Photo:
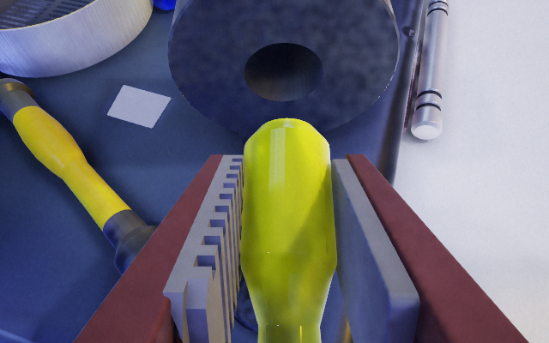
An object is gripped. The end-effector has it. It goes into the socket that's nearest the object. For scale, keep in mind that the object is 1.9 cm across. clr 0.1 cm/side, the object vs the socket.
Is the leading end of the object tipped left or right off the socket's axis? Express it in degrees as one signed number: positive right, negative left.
+1
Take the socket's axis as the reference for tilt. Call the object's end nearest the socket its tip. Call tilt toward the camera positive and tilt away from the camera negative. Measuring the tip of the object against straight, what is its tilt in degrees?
+4°
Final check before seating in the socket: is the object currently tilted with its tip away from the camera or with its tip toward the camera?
It is tilted with its tip 4° toward the camera.
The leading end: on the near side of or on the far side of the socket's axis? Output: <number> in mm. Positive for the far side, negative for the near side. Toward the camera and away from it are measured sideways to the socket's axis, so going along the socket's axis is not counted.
-2.8
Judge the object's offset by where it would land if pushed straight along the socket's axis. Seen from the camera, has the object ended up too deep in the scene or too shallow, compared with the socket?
Too shallow
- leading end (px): (286, 134)
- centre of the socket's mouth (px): (283, 74)
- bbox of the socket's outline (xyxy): [244, 42, 323, 101]
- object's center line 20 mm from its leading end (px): (287, 218)
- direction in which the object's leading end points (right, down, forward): [0.00, -0.90, 0.44]
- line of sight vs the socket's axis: 45 degrees
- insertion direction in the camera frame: [-0.02, -0.87, 0.50]
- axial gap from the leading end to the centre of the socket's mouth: 21.3 mm
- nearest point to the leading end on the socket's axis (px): (286, 141)
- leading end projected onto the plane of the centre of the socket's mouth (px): (283, 66)
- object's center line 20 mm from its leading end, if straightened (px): (289, 215)
